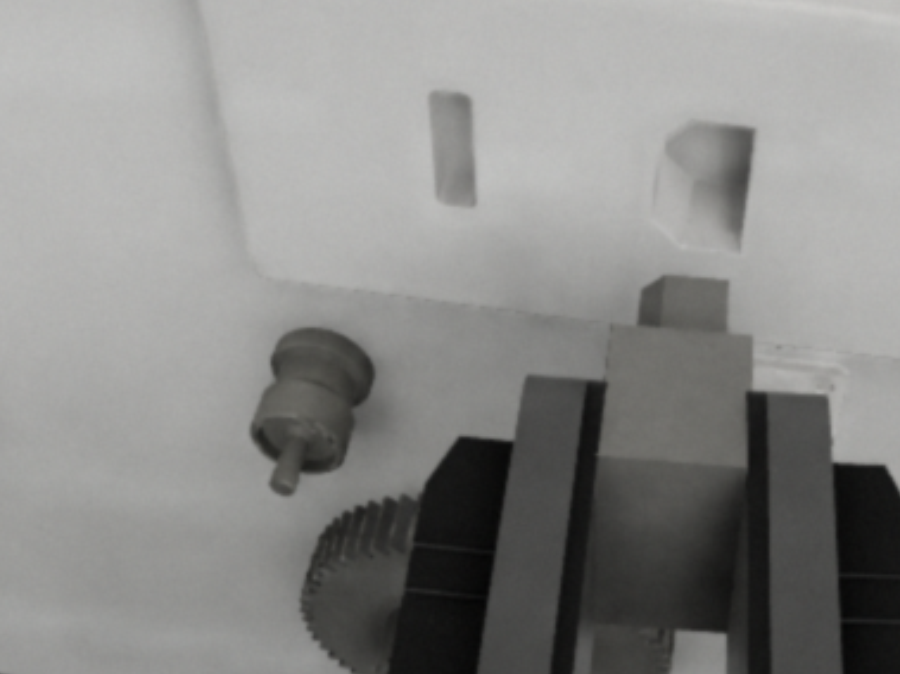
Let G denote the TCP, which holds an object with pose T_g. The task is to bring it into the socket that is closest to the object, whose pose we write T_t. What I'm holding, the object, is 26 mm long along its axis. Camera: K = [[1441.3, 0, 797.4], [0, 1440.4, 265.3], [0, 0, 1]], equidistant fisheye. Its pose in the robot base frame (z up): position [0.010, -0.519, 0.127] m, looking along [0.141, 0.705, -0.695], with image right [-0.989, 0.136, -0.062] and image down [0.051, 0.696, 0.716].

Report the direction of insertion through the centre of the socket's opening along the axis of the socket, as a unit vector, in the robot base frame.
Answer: [0.00, 0.00, -1.00]
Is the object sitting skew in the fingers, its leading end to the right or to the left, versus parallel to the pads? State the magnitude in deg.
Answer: 0 degrees
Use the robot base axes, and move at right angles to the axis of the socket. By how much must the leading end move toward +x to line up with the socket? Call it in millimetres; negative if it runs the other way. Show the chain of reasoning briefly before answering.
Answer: Move to the right ≈ -0.3 mm, along [-0.96, 0.30, 0.00]
Move away from the viewer ≈ 1.8 mm, along [0.30, 0.96, 0.00]
x: -0.3 × -0.96 + 1.8 × 0.3 = 0.8 mm
Answer: 0.8
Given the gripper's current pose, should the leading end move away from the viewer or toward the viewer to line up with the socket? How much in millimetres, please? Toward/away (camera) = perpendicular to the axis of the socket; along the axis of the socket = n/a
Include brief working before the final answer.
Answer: Leading end at (679, 344), socket at (701, 189)
Gap along the axis ≈ 23.5 mm
Pushed straight in, it lands at (706, 177)
Its miss has a component of 12.2 px toward the viewer
Scale that way ≈ 6.84 px/mm
Offset = 12.2 / 6.84 = 1.8 mm
Answer: Away, 1.8 mm
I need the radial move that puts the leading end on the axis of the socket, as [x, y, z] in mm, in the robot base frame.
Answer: [0.8, 1.6, 0.0]
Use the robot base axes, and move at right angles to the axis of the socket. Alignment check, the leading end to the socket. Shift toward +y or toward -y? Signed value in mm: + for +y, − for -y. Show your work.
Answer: Move to the right ≈ -0.3 mm, along [-0.96, 0.30, 0.00]
Move away from the viewer ≈ 1.8 mm, along [0.30, 0.96, 0.00]
y: -0.3 × 0.3 + 1.8 × 0.96 = 1.6 mm
Answer: 1.6
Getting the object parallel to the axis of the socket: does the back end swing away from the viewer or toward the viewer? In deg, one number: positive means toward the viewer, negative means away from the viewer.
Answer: -9
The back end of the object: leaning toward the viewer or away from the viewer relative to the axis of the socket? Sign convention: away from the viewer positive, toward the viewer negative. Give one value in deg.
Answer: -9
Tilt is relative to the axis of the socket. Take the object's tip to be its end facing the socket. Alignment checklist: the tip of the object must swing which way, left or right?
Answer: right
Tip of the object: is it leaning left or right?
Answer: Left.
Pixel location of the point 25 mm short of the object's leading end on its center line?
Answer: (665, 543)
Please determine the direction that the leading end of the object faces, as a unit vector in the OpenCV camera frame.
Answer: [-0.02, -0.61, 0.79]
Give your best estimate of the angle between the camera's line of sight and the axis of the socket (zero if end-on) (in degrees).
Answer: 43 degrees
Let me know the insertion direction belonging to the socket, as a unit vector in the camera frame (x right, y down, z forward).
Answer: [0.06, -0.72, 0.70]
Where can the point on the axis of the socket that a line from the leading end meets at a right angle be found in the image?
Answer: (674, 355)
